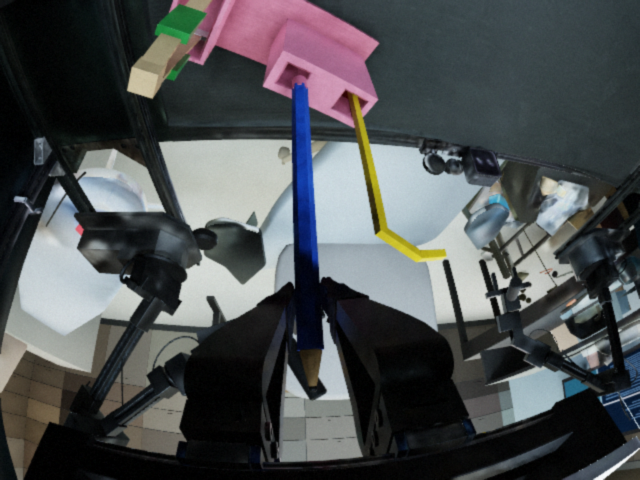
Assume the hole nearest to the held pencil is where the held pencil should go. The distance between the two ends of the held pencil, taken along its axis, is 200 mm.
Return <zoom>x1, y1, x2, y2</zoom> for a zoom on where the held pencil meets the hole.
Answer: <zoom>260, 30, 360, 130</zoom>
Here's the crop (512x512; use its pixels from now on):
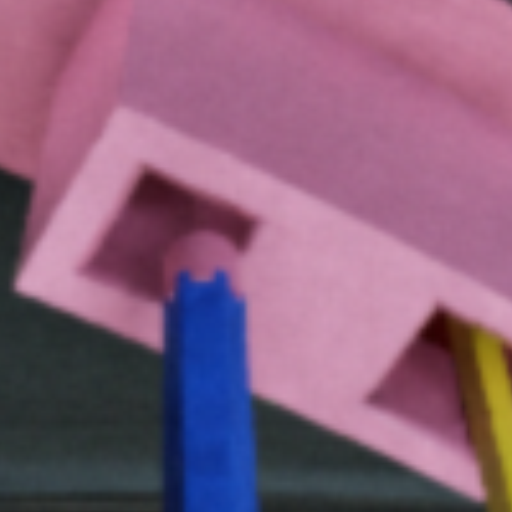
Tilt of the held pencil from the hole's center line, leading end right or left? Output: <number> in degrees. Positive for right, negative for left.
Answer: -1
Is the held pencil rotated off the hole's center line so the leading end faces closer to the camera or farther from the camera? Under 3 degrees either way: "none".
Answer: Closer
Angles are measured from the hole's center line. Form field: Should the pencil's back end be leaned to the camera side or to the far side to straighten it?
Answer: The back end should be leaned 6° to the camera side.
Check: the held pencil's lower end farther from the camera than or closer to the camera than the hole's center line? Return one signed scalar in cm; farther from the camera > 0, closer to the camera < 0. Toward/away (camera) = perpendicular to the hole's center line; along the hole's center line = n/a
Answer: 0.0
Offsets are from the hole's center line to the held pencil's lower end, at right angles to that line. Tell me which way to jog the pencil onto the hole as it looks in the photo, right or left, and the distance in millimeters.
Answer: Left, 5 millimeters
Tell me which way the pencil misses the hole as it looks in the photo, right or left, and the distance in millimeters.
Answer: Right, 5 millimeters
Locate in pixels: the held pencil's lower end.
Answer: (202, 257)
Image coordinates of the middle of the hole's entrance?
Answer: (168, 245)
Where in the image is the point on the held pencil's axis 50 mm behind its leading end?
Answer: (209, 486)
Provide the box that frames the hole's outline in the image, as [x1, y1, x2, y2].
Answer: [75, 164, 262, 323]
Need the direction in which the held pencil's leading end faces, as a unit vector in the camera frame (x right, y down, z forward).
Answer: [-0.06, -0.89, 0.45]
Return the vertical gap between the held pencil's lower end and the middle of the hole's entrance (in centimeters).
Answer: 0.5 cm
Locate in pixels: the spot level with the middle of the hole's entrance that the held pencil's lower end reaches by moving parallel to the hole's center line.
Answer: (202, 243)
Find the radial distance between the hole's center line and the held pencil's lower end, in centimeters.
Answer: 0.5 cm
